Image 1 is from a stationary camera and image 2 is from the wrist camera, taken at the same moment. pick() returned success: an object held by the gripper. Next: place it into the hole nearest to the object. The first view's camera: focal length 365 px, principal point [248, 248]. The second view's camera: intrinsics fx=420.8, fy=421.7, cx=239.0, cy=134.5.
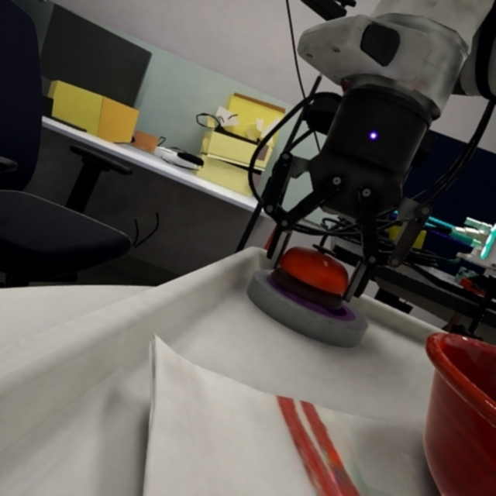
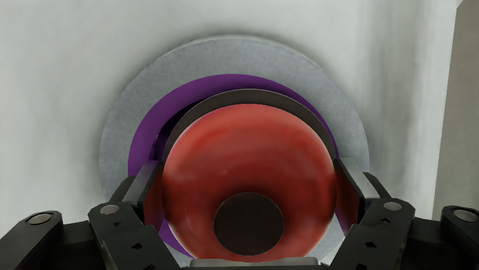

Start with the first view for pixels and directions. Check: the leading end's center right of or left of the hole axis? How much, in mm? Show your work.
Leading end at [304, 290], hole at [310, 296]
Gap along the axis ≈ 3.2 mm
Pushed straight in, it lands at [303, 293]
Its miss has a component of 7.2 px left
Scale that way ≈ 1.08 px/mm
Offset = 7.2 / 1.08 = 6.7 mm
Answer: Left, 6.7 mm
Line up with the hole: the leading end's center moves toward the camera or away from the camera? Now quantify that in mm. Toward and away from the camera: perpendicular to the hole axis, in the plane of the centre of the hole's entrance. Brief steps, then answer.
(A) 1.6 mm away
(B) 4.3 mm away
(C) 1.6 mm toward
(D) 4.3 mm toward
The first view: leading end at [304, 290], hole at [310, 296]
The second view: leading end at [249, 170], hole at [233, 176]
Let g be the gap along the axis, d the offset away from the first view's camera, and s the offset to the right in the first view
s ≈ -6.6 mm
In the first view it looks 2.2 mm out along the axis: 0.97 g + 0.23 d = 2.2
In the second view it looks -2.9 mm out along the axis: 0.42 g + 0.91 d + 0.06 s = -2.9
Solving: g = 3.3 mm, d = -4.3 mm
Answer: B
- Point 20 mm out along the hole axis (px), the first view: [318, 277]
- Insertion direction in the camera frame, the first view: [-0.38, 0.91, 0.18]
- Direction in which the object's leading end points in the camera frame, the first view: [-0.37, 0.91, 0.18]
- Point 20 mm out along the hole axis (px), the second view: [232, 198]
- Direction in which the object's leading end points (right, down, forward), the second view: [0.00, -0.32, 0.95]
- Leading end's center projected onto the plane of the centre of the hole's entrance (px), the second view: [249, 167]
